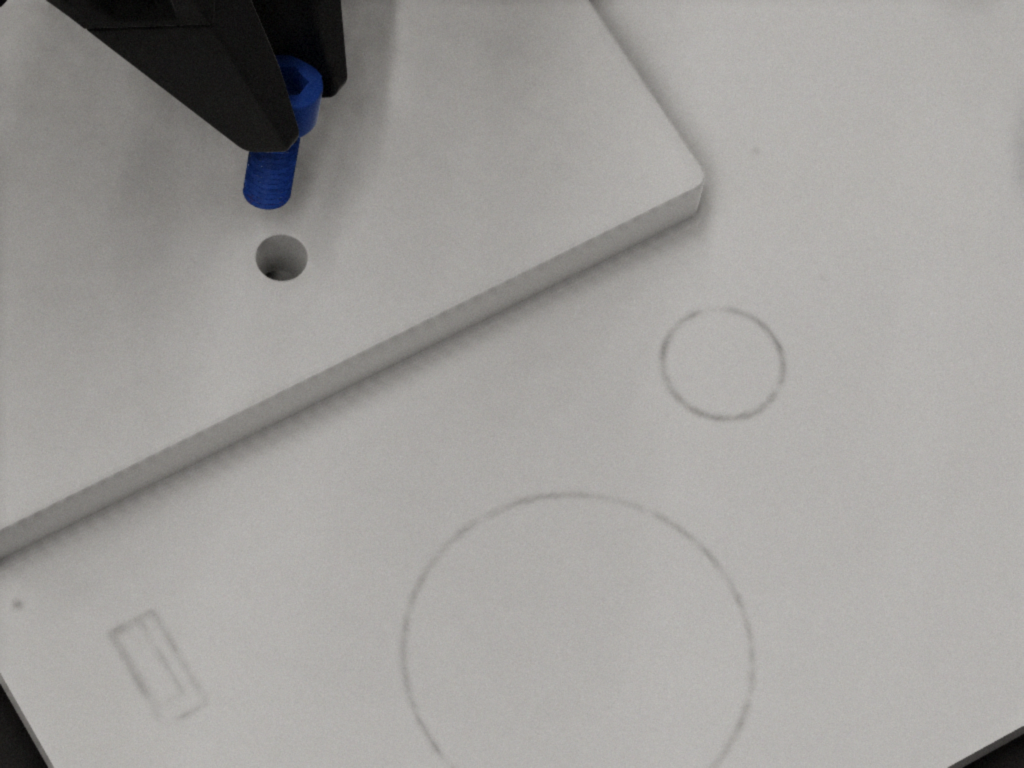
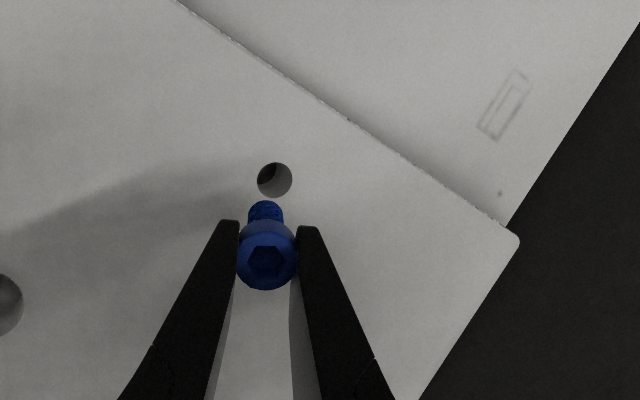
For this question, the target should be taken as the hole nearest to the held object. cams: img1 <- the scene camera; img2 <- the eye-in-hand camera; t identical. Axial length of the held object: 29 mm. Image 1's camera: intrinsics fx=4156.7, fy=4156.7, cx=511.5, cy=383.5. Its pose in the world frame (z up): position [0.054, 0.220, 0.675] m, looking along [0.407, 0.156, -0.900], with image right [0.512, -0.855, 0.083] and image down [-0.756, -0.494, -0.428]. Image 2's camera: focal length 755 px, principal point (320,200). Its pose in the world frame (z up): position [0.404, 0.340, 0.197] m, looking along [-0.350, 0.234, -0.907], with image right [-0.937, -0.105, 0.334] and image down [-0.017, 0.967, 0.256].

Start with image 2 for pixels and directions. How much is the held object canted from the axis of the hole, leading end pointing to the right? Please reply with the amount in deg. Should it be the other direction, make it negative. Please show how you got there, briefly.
Leading end at (265,215)
20 mm back along its center line: (265,246)
If it were straight, that would be at (290,241)
The difference has a component of 24.0 px to the left
At about 4.55 px/mm, that's 24.0 / 4.55 = 5.3 mm
Its tail end leans asin(5.3 / 20) = 15° that way, so its leading end points to the right
So: 15
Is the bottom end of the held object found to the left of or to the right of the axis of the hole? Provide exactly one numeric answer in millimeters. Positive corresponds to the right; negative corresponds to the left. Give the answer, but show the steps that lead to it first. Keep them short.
Leading end at (265,215), hole at (274,180)
Gap along the axis ≈ 9.9 mm
Pushed straight in, it lands at (254,205)
Its miss has a component of 20.7 px to the left
Scale that way ≈ 3.9 px/mm
Offset = 20.7 / 3.9 = 5.3 mm
So: -5.3
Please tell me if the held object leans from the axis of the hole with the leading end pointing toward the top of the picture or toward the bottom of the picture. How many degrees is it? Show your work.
Leading end at (265,215)
20 mm back along its center line: (265,246)
If it were straight, that would be at (290,241)
The difference has a component of 3.1 px toward the bottom of the picture
At about 4.46 px/mm, that's 3.1 / 4.46 = 0.7 mm
Its tail end leans asin(0.7 / 20) = 2° that way, so its leading end points toward the top of the picture
So: 2° up
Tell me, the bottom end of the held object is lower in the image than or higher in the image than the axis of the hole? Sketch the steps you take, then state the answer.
Leading end at (265,215), hole at (274,180)
Gap along the axis ≈ 9.9 mm
Pushed straight in, it lands at (254,205)
Its miss has a component of 22.8 px toward the bottom of the picture
Scale that way ≈ 3.88 px/mm
Offset = 22.8 / 3.88 = 5.9 mm
So: Lower
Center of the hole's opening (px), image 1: (281,257)
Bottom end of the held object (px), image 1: (266,193)
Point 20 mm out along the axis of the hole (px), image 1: (285,204)
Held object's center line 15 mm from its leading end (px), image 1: (276,135)
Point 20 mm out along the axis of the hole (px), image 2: (299,201)
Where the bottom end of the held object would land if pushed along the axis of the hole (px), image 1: (264,220)
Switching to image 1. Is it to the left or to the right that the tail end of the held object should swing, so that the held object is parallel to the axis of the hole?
Left
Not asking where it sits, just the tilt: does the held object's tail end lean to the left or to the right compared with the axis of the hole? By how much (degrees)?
4° right
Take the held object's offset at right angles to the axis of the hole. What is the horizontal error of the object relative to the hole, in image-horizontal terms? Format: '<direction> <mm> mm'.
left 3.4 mm
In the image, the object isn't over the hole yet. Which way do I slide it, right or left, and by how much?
Right, 3.4 mm
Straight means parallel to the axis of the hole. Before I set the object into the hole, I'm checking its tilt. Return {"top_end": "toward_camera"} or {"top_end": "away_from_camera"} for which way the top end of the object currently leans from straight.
{"top_end": "away_from_camera"}
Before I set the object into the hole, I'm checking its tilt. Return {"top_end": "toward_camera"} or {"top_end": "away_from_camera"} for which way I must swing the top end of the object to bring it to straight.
{"top_end": "toward_camera"}
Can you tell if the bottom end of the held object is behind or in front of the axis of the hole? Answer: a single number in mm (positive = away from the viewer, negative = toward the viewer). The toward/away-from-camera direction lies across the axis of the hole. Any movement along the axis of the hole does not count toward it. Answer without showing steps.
7.2
